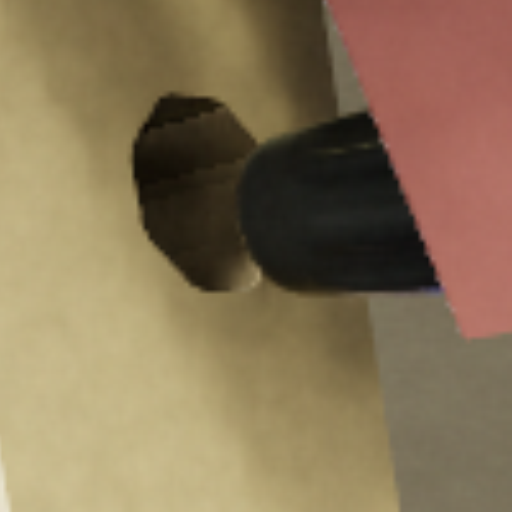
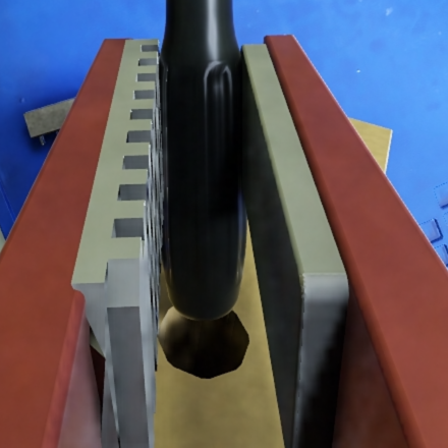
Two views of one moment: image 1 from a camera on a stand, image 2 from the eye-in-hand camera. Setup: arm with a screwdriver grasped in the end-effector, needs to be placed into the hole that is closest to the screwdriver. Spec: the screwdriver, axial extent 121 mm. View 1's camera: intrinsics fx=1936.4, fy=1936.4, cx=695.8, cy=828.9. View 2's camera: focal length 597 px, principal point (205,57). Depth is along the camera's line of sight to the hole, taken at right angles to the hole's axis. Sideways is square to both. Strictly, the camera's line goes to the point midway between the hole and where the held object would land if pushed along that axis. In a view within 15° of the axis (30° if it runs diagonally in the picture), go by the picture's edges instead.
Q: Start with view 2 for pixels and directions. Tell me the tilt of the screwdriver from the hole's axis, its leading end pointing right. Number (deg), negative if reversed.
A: +8.5
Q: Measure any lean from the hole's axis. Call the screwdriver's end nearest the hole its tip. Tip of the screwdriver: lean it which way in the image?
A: Left
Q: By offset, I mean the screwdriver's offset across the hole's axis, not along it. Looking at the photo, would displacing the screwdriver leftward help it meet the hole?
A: No
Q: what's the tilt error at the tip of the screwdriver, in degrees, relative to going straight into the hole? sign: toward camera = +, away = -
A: +5.7°
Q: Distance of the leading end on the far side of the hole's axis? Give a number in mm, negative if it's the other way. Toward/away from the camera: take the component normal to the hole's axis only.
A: +2.4
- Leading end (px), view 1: (266,219)
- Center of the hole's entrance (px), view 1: (209,194)
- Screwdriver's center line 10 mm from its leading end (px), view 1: (397,203)
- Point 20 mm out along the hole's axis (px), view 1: (440,132)
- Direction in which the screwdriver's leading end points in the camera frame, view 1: [-0.92, -0.02, 0.40]
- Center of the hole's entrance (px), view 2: (203,336)
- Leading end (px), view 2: (204,303)
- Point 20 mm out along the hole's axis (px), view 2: (223,224)
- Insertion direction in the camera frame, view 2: [-0.12, 0.90, 0.43]
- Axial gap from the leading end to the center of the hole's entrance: 3.6 mm
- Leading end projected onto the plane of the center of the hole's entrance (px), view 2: (201,321)
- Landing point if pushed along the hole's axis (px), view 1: (228,229)
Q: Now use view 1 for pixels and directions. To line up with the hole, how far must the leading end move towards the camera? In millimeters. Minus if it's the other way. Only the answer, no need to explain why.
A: +0.7
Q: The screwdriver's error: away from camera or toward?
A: Away from the camera.
